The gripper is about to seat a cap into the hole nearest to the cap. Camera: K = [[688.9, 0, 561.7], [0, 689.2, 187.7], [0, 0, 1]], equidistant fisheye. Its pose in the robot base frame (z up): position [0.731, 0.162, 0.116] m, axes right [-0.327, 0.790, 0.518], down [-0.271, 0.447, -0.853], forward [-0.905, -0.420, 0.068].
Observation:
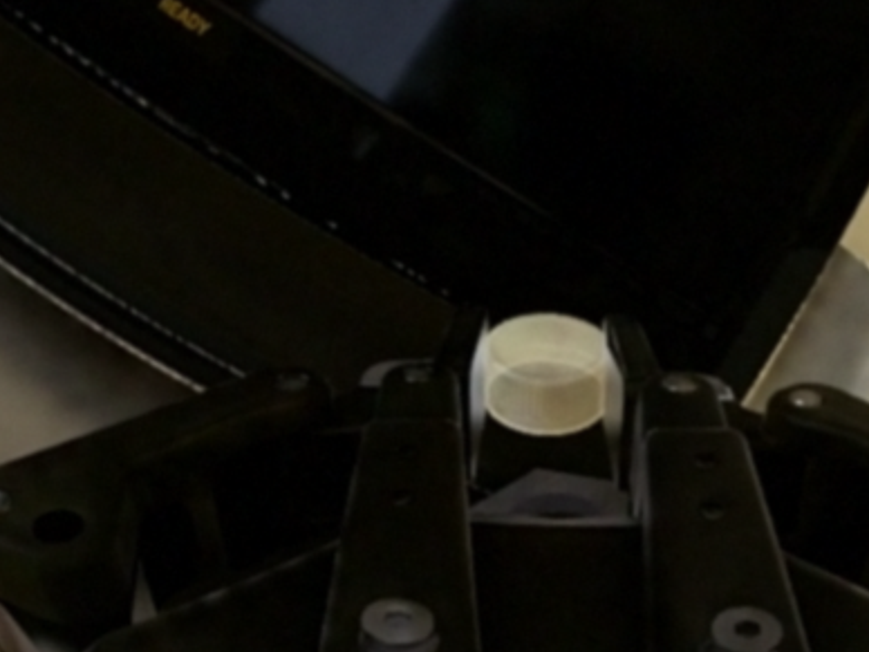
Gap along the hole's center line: 49.6 mm

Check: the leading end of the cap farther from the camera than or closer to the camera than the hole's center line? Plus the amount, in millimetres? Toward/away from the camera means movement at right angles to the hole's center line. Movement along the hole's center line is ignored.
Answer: 6.9 mm closer

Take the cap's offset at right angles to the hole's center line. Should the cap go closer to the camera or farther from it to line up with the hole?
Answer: Farther
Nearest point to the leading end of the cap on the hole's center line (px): (542, 377)

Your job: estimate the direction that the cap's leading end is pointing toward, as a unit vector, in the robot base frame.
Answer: [-0.55, 0.25, -0.80]
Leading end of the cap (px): (546, 394)
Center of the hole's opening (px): (554, 529)

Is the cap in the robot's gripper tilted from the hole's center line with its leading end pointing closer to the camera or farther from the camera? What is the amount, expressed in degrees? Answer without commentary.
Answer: 2 degrees farther
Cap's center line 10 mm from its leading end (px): (547, 356)
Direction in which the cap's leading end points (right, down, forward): [-0.04, 0.94, 0.34]

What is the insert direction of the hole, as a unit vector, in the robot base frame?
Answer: [-0.56, 0.33, -0.76]
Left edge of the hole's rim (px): (499, 533)

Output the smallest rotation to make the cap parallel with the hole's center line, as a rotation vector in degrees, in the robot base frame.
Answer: [4, 2, -2]

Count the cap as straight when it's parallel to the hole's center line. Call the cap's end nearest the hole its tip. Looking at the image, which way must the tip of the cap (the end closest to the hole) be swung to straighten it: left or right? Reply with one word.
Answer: right

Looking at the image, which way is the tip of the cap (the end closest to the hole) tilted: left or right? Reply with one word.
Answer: left
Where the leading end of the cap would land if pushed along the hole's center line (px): (558, 548)

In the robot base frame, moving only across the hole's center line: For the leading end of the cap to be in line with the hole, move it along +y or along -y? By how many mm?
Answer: 4.5 mm -y
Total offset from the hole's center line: 6.9 mm
